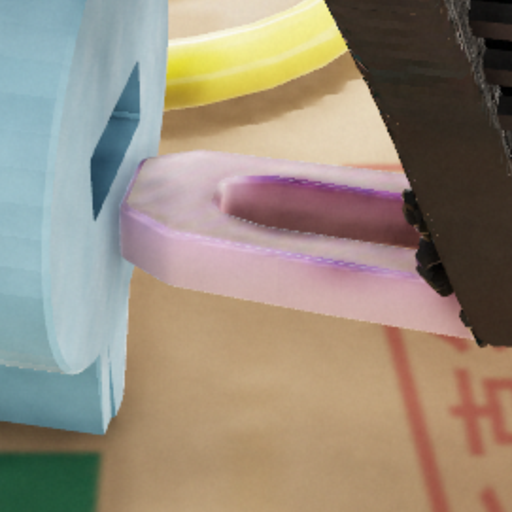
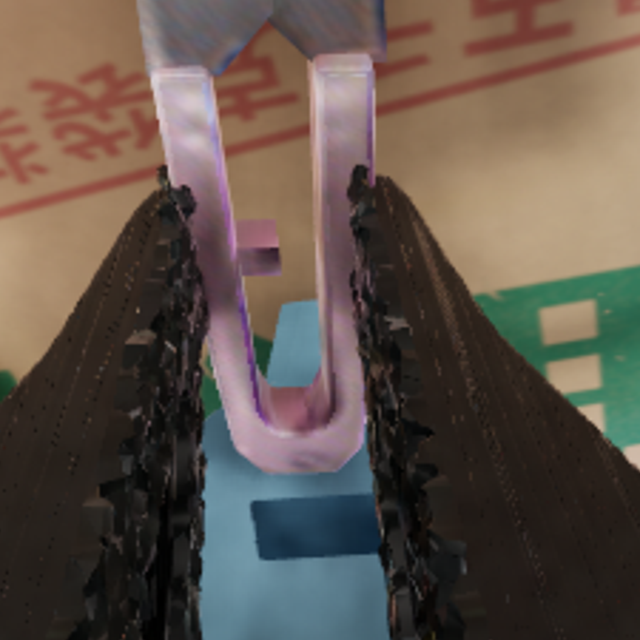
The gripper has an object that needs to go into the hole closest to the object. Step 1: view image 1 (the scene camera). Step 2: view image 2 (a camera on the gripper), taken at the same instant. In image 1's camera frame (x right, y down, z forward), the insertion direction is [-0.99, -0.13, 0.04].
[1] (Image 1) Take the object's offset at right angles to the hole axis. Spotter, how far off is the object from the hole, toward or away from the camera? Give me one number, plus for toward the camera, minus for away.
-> -9.3 mm
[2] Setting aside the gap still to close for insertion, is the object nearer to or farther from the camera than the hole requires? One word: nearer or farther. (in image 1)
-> farther
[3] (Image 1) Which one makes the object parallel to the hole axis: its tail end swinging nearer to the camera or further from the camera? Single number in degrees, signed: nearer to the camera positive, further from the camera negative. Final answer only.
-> 1
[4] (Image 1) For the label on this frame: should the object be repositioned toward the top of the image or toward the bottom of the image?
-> Top
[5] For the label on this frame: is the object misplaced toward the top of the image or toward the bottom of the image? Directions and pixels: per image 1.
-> Bottom
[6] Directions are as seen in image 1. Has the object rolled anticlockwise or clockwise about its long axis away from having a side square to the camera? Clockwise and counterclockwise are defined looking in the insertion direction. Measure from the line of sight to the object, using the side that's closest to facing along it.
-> Anticlockwise
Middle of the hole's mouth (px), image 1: [117, 138]
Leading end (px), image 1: [128, 207]
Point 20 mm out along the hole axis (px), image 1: [309, 163]
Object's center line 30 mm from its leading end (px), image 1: [402, 246]
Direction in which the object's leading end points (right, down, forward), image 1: [-0.99, -0.14, 0.02]
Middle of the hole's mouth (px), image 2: [327, 525]
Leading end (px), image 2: [298, 450]
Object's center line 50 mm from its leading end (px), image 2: [274, 197]
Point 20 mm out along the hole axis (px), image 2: [324, 444]
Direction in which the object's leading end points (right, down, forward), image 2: [0.06, 0.73, 0.68]
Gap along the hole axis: 0.4 mm
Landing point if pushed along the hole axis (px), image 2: [298, 452]
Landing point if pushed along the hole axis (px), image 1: [125, 206]
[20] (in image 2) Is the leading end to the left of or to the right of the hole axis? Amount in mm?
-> Left, 3.3 mm
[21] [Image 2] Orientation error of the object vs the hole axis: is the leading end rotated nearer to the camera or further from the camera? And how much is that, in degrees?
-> Nearer, 1 deg
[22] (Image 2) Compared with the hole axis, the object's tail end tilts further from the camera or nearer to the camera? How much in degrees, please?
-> Further, 1 deg
